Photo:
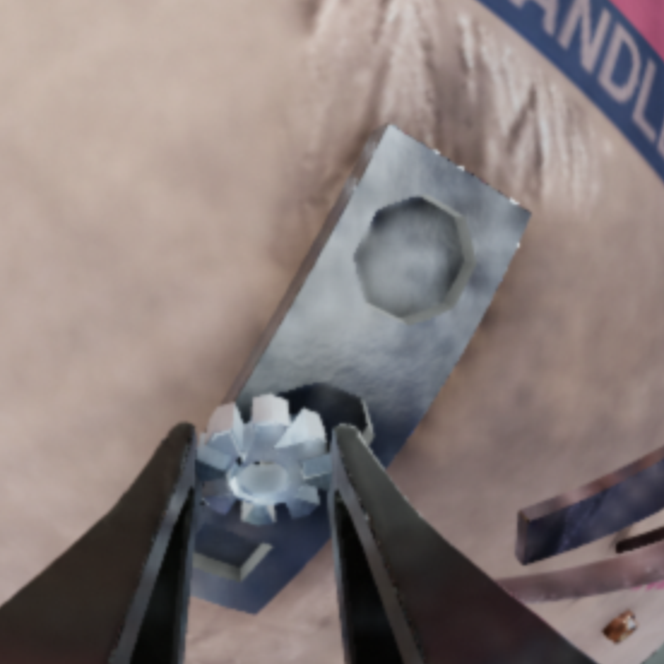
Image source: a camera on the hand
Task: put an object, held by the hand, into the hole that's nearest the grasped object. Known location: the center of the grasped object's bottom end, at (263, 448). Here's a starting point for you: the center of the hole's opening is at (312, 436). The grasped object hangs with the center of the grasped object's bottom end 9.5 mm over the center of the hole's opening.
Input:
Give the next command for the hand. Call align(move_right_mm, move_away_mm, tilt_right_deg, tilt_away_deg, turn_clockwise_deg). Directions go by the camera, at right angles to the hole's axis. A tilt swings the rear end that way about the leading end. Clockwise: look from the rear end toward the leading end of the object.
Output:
align(12.6, 4.3, 1, -3, 0)

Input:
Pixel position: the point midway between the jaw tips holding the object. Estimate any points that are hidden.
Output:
(264, 442)

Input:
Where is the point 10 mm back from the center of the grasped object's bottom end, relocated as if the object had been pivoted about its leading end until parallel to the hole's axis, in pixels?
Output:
(264, 472)

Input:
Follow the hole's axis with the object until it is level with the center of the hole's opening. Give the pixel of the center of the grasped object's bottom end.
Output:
(262, 429)

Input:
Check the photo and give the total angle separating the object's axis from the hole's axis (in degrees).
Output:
3°
